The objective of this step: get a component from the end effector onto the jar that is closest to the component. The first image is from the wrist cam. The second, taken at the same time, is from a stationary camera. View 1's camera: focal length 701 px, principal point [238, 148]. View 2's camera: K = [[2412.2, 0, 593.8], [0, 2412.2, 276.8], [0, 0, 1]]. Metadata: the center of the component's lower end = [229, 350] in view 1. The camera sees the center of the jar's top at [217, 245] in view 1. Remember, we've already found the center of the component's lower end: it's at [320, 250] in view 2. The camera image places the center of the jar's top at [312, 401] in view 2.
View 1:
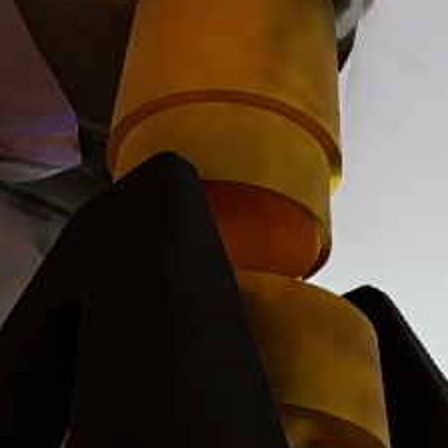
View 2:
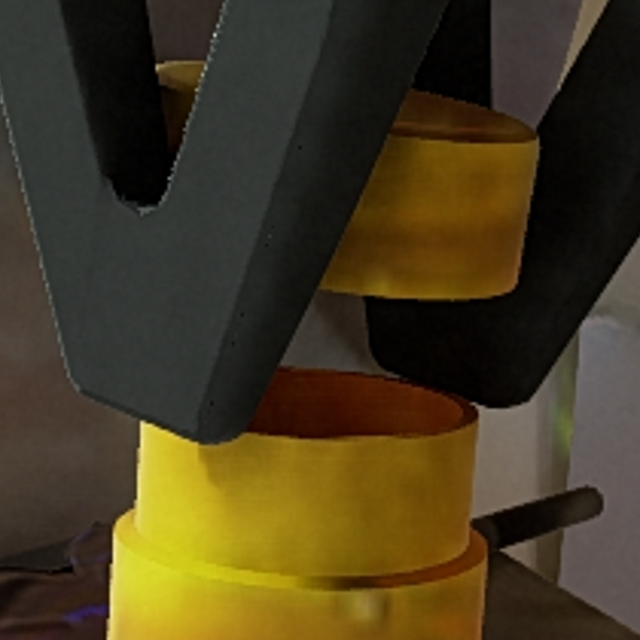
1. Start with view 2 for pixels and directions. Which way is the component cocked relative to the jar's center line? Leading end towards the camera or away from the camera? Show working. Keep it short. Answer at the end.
If it were straight, the component would be seen about 81° from end-on
It's seen about 80° from end-on
Its tail end leans 81 - 80 = 1° towards the camera, so its leading end points away from the camera
Answer: away

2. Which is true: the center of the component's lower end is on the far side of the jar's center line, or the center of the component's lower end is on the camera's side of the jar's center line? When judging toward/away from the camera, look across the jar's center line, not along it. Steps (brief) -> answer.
View 2: leading end at [320, 250], jar at [312, 401]
View 1: leading end at [229, 350], jar at [217, 245]
Let g be the gap along the axis, d the offset away from view 2's camera, and s the offset to the right in view 2
s ≈ -0.2 mm
In view 2 it looks 10.8 mm out along the axis: 0.98 g + 0.21 d = 10.8
In view 1 it looks 2.1 mm across the axis (right is positive): -1.0 d - 0.02 s = 2.1
Solving: g = 11.5 mm, d = -2.1 mm
Answer: camera's side

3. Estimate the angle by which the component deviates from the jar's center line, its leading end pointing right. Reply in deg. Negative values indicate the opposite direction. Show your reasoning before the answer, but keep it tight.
Leading end at [320, 250]
10 mm back along its center line: [342, 113]
If it were straight, that would be at [330, 111]
The difference has a component of 11.9 px right
At about 14.16 px/mm, that's 11.9 / 14.16 = 0.8 mm
Its tail end leans asin(0.8 / 10) = 5° that way, so its leading end points left
Answer: -5
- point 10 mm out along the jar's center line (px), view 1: [210, 333]
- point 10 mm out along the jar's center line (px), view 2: [322, 266]
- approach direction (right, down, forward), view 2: [-0.09, 0.98, 0.15]
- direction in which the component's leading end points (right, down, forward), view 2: [-0.17, 0.97, 0.17]
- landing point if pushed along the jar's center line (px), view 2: [309, 407]
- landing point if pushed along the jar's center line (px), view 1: [236, 247]
